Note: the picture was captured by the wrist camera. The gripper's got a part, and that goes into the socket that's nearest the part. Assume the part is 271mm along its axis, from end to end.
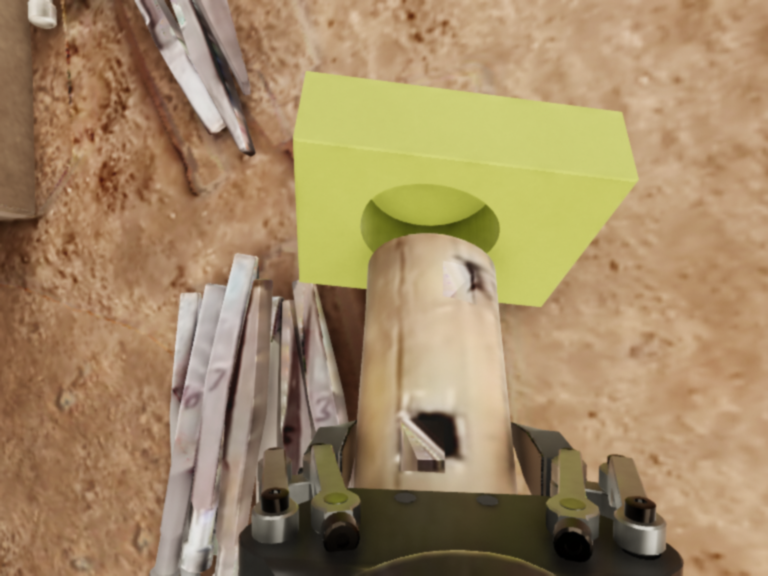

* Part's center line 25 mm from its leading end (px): [428, 315]
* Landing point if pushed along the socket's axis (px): [428, 264]
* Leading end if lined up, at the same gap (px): [426, 240]
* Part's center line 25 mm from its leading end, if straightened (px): [427, 316]
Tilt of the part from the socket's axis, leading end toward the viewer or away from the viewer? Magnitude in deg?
3° away
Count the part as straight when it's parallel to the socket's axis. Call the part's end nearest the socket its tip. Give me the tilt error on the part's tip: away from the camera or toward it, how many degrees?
Away from the camera, 3°
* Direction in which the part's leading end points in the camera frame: [0.04, -0.83, 0.55]
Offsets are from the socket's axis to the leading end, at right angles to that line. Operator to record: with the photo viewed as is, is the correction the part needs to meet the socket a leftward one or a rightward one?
Leftward
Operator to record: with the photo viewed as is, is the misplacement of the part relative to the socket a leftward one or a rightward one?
Rightward
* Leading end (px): [428, 271]
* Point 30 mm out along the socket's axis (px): [425, 288]
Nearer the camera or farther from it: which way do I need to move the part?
Nearer the camera.
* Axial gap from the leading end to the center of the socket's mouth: 4.6 mm
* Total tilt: 3°
